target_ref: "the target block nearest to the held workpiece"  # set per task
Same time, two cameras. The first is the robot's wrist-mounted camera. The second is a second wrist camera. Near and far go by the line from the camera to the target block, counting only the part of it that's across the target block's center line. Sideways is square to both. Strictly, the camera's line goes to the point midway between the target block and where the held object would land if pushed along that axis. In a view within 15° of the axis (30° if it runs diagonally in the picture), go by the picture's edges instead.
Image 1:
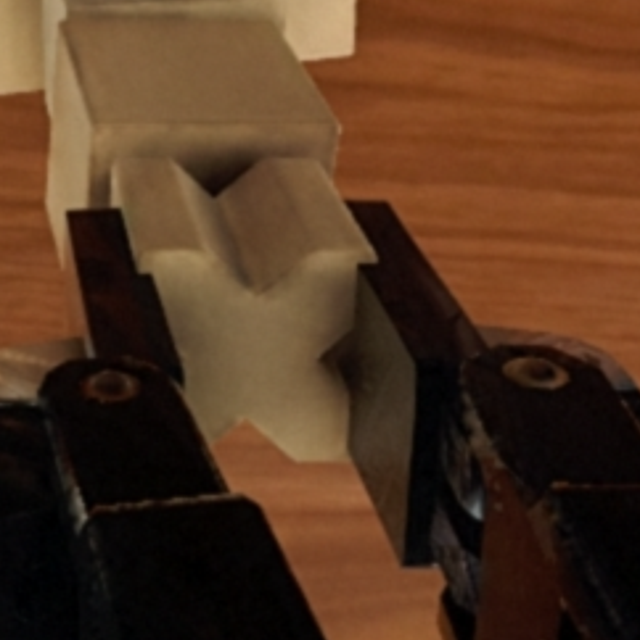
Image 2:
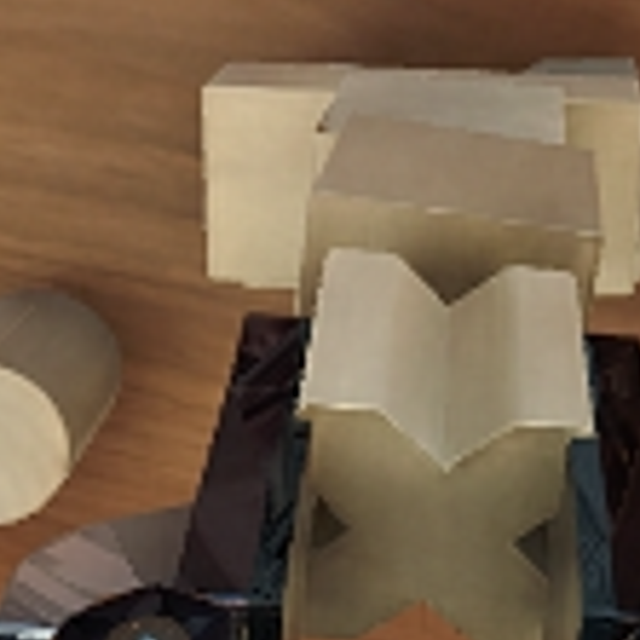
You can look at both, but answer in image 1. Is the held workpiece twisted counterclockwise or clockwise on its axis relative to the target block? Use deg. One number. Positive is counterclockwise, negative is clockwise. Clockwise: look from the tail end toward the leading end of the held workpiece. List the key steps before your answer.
Across its leading end, its midline runs from (107, 252) to (311, 252)
Matched to the target block, that would run from (107, 250) to (311, 254)
So it's rolled about 1° counterclockwise
Final answer: 1

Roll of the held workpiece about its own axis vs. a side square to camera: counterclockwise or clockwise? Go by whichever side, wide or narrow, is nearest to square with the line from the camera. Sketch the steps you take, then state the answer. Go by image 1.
Across its leading end, its midline runs from (107, 252) to (311, 252)
Square to the camera, that would run from (114, 287) to (307, 216)
So it's rolled about 23° clockwise
Final answer: Clockwise

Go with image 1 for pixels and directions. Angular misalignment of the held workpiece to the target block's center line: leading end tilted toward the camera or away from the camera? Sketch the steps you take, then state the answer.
Leading end at (209, 252)
20 mm back along its center line: (242, 334)
If it were straight, that would be at (252, 357)
The difference has a component of 23.7 px toward the camera
At about 7.69 px/mm, that's 23.7 / 7.69 = 3.1 mm
Its tail end leans asin(3.1 / 20) = 9° that way, so its leading end points away from the camera
Final answer: Away

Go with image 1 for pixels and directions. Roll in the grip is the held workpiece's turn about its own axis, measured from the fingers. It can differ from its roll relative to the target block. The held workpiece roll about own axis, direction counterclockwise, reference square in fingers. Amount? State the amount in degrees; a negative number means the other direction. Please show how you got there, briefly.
Across its leading end, its midline runs from (107, 252) to (311, 252)
Square in the fingers, that would run from (107, 255) to (312, 249)
So it's rolled about 2° clockwise
Final answer: -2

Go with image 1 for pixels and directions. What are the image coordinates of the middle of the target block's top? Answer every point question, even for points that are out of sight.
(206, 232)

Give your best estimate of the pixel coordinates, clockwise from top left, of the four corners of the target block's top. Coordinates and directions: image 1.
(92, 125), (344, 123), (311, 330), (75, 335)

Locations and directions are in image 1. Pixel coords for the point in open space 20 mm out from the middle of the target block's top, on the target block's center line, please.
(247, 333)

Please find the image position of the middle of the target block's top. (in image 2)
(437, 347)

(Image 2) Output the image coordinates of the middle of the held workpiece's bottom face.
(439, 365)

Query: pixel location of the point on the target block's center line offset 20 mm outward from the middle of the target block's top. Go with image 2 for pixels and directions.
(419, 444)

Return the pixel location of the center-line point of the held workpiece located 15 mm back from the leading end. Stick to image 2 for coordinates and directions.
(435, 461)

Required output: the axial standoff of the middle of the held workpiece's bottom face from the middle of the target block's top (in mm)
4.2 mm

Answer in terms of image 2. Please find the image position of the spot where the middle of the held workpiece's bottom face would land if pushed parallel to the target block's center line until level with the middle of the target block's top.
(442, 347)

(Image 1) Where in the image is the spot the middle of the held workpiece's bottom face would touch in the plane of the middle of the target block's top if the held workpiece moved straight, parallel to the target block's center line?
(202, 233)

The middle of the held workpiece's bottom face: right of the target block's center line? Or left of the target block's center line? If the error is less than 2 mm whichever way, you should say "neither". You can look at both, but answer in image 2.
neither

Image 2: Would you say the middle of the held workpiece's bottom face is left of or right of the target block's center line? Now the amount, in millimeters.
Right, 0.5 mm
